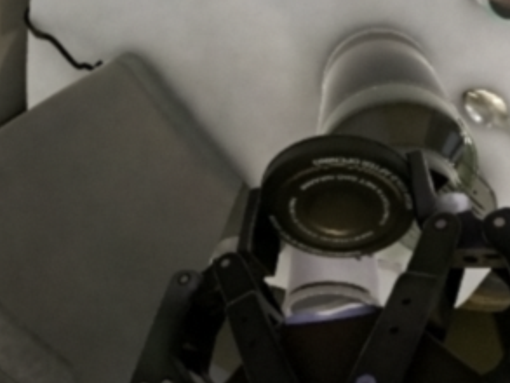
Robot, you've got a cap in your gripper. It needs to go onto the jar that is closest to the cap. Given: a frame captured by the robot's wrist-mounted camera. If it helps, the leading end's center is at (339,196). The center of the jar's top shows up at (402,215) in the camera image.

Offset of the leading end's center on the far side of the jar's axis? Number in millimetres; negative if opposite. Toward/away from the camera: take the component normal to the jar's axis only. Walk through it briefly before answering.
Leading end at (339,196), jar at (402,215)
Gap along the axis ≈ 5.1 mm
Pushed straight on, it lands at (340,189)
Its miss has a component of 30.9 px closer to the camera
Scale that way ≈ 1.68 px/mm
Offset = 30.9 / 1.68 = 18.4 mm
=> -18.4

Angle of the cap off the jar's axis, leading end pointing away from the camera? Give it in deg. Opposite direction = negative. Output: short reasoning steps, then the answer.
If it were straight, the cap would be seen about 38° from end-on
It's seen about 44° from end-on
Its tail end leans 44 - 38 = 6° farther from the camera, so its leading end points closer to the camera
=> -6

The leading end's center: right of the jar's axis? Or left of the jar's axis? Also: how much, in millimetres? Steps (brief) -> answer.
Leading end at (339,196), jar at (402,215)
Gap along the axis ≈ 5.1 mm
Pushed straight on, it lands at (340,189)
Its miss has a component of 60.7 px left
Scale that way ≈ 2.23 px/mm
Offset = 60.7 / 2.23 = 27.2 mm
=> 27.2 mm left
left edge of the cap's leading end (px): (263,198)
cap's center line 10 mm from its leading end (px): (339,212)
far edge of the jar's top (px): (403,258)
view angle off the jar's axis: 42°
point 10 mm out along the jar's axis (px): (405,229)
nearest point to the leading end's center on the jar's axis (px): (404,222)
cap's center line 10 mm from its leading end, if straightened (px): (339,211)
